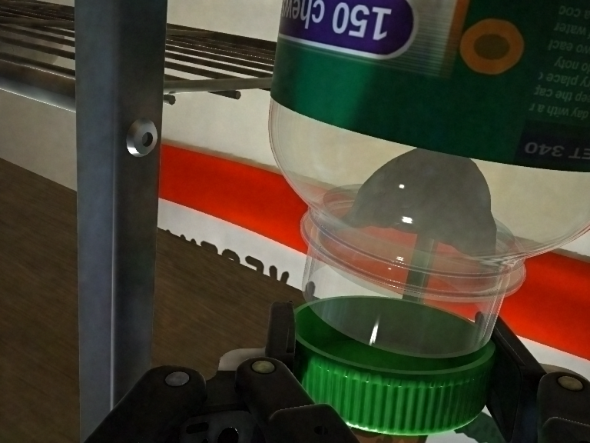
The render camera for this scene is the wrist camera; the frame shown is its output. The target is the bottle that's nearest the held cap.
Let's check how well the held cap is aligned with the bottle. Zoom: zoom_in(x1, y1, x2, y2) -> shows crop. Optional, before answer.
zoom_in(260, 113, 590, 443)
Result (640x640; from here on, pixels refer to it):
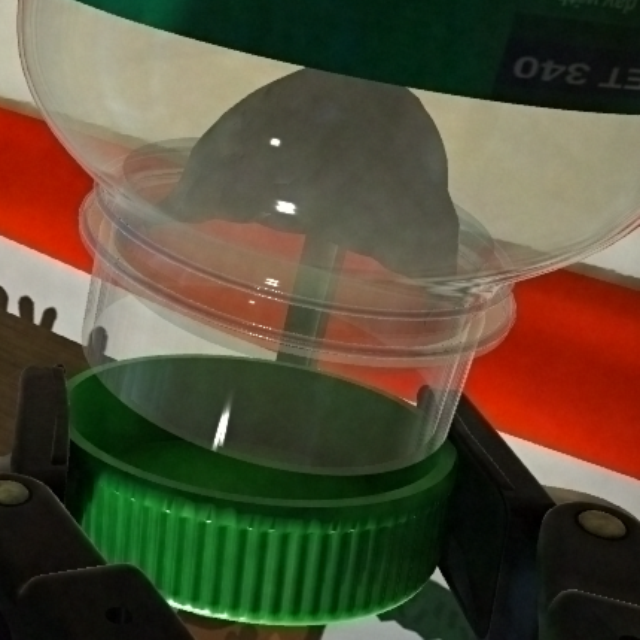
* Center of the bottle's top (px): [261, 364]
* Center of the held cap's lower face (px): [248, 416]
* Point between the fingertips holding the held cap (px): [229, 417]
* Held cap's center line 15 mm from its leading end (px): [239, 509]
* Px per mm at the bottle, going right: 7.5
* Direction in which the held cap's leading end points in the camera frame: [0.06, -0.98, -0.18]
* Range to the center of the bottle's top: 14.5 cm
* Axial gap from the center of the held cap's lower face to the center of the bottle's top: 14 mm
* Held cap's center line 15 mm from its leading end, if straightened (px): [228, 498]
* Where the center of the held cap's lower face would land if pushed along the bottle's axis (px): [267, 334]
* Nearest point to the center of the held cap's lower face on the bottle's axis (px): [240, 449]
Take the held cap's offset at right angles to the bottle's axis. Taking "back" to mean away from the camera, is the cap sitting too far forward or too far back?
too far back
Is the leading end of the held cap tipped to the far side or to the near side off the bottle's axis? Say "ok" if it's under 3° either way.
Far side
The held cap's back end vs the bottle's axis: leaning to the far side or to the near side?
Near side
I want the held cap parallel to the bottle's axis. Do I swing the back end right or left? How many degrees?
Left, 8°
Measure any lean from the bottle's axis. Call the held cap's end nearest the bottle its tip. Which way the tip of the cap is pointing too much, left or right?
It points too much to the left.
